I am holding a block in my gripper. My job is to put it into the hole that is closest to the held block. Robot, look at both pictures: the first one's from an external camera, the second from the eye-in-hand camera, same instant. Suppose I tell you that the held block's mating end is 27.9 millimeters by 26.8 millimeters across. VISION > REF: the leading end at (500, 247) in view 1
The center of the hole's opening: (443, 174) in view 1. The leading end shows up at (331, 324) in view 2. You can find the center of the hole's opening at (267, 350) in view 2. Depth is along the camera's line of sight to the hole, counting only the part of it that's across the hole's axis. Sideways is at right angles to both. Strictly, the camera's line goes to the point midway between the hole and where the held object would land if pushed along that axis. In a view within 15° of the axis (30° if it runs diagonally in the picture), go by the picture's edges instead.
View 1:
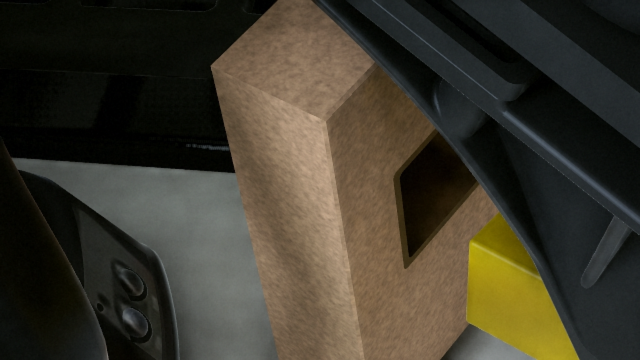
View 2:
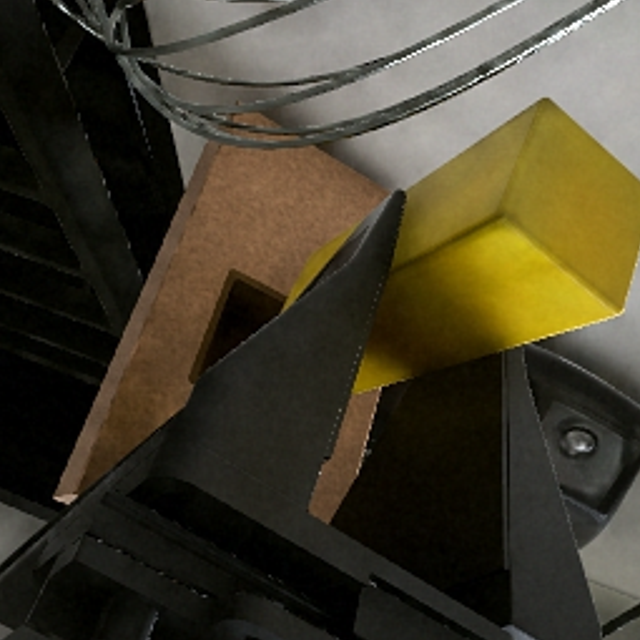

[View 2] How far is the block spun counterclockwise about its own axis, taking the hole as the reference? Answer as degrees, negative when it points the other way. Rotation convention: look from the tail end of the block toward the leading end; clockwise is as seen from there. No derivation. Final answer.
-8

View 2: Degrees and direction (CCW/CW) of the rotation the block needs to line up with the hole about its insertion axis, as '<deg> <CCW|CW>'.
8 CCW

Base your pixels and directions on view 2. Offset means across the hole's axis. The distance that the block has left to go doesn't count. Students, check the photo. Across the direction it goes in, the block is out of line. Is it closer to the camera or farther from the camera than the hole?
Farther

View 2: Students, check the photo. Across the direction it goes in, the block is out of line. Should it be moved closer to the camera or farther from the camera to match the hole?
Closer

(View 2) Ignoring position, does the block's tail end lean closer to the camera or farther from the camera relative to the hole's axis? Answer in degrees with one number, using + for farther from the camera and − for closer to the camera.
0

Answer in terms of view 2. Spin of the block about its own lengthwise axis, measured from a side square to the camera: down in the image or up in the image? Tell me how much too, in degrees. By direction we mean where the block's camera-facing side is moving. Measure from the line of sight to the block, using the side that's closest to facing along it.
down, 34°
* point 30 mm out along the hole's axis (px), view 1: (553, 227)
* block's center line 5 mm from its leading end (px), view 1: (518, 256)
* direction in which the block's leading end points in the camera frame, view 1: [-0.78, -0.41, 0.47]
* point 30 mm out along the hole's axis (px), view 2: (319, 323)
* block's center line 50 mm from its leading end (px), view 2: (458, 264)
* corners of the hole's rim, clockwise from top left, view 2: (235, 277), (331, 326), (300, 424), (197, 377)
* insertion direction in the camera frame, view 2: [-0.43, 0.23, 0.87]
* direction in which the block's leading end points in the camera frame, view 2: [-0.45, 0.22, 0.87]
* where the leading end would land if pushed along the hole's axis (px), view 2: (296, 342)
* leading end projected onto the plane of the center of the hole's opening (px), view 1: (427, 211)
